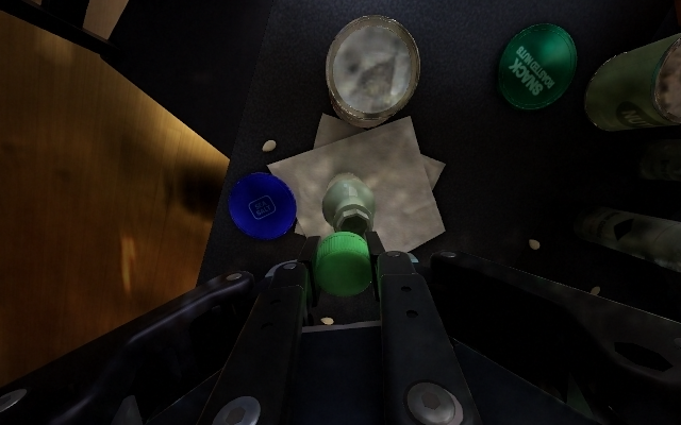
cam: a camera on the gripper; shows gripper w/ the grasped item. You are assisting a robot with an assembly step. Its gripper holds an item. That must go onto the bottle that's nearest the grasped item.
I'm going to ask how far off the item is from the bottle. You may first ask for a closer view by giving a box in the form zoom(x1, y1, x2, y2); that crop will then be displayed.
zoom(280, 180, 390, 290)
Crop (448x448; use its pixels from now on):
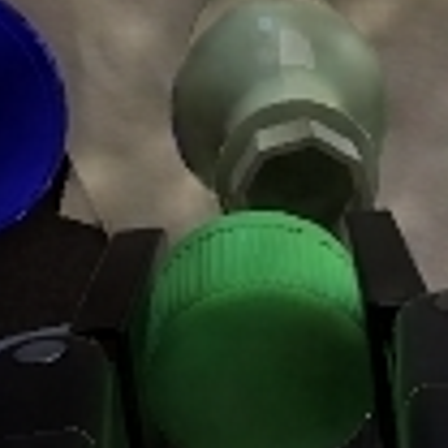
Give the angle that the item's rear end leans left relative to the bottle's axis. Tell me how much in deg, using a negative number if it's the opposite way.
0
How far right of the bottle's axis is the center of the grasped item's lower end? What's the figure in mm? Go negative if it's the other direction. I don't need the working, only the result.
-7.5
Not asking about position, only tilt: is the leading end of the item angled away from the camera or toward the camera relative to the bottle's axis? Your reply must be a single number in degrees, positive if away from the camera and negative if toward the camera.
-9
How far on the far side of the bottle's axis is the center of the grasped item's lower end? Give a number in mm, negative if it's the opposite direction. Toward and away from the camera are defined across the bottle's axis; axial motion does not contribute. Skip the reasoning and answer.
4.3
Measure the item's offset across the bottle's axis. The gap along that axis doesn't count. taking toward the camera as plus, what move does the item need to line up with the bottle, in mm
+4.3 mm
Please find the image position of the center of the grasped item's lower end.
(257, 305)
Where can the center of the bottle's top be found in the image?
(304, 205)
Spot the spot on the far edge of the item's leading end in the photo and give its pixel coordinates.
(268, 392)
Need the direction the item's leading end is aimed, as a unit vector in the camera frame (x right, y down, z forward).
[-0.02, -0.38, 0.92]
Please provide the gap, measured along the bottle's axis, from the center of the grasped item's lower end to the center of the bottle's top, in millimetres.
23.5 mm
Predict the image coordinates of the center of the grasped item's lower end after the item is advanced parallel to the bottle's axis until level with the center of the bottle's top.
(255, 239)
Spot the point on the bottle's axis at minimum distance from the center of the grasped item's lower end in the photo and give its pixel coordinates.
(315, 266)
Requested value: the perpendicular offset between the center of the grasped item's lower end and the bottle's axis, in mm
8.7 mm
